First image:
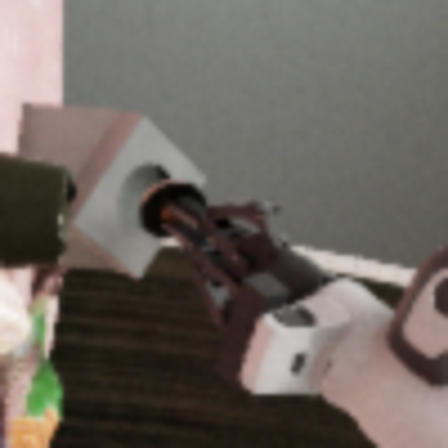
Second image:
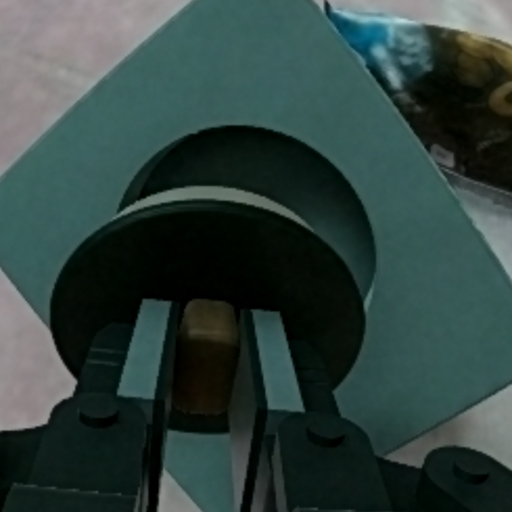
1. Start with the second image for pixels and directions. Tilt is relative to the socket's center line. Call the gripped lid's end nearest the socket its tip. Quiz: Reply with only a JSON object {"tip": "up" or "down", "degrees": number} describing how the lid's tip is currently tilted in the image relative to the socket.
{"tip": "up", "degrees": 23}
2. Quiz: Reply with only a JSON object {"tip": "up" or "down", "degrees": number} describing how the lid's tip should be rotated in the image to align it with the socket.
{"tip": "down", "degrees": 23}
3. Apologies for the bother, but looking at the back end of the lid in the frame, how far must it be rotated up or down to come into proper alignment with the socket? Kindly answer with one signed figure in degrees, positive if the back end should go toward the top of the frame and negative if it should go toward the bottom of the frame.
+23°
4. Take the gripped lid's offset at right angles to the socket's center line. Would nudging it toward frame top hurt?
Yes
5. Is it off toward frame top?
Yes
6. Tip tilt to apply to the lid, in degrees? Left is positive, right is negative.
-11°
